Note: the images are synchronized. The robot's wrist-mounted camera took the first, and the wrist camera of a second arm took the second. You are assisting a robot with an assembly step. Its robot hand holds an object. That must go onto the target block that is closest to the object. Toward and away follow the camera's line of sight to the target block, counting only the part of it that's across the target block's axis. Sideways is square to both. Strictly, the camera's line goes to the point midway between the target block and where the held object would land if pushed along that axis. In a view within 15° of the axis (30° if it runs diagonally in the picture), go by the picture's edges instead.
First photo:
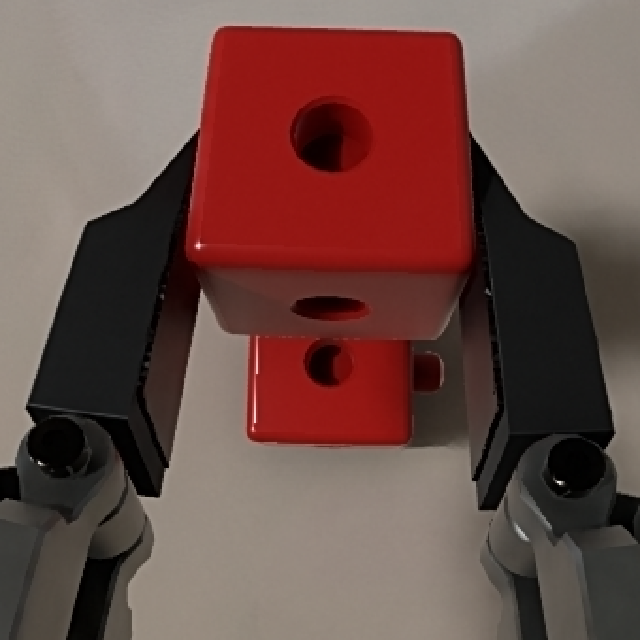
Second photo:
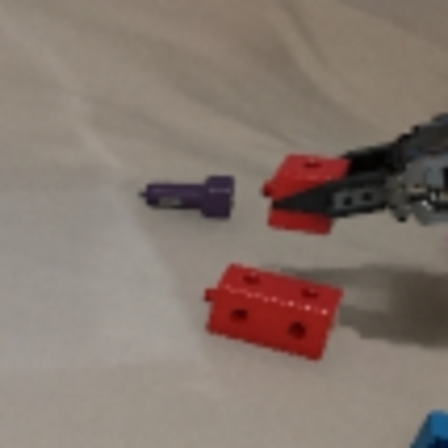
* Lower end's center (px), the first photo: (333, 238)
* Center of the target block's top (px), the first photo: (333, 281)
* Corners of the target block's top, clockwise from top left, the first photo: (264, 133), (409, 137), (412, 441), (248, 437)
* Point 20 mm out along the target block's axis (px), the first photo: (333, 258)
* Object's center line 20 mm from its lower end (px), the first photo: (333, 185)
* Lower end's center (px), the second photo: (303, 221)
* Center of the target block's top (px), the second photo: (280, 286)
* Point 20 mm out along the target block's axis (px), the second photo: (288, 256)
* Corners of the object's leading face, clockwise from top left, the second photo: (279, 207), (340, 214), (328, 237), (266, 228)
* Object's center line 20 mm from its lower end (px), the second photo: (308, 189)
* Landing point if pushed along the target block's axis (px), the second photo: (285, 287)
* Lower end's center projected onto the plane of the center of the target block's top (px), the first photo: (333, 295)
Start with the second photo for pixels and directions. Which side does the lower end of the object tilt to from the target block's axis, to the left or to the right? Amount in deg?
Right, 5.8°
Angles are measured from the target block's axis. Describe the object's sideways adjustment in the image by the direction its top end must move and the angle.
Right, 5.8°
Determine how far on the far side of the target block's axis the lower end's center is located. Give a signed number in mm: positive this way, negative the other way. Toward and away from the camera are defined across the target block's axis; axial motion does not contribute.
0
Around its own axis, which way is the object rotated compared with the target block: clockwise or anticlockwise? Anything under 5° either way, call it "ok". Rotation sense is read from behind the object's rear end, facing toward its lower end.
ok
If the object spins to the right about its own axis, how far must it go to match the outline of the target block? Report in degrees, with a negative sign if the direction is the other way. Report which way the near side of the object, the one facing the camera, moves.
0.1
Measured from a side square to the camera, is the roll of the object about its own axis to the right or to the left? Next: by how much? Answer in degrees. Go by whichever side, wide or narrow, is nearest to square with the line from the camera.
Unclear from this view: somewhere between 25.0° left and 7.0° right. A closer look or another angle would help.
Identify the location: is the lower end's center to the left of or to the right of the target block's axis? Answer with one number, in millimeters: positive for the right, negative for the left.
3
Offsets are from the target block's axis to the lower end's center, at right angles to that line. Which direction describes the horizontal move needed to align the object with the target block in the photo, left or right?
Left
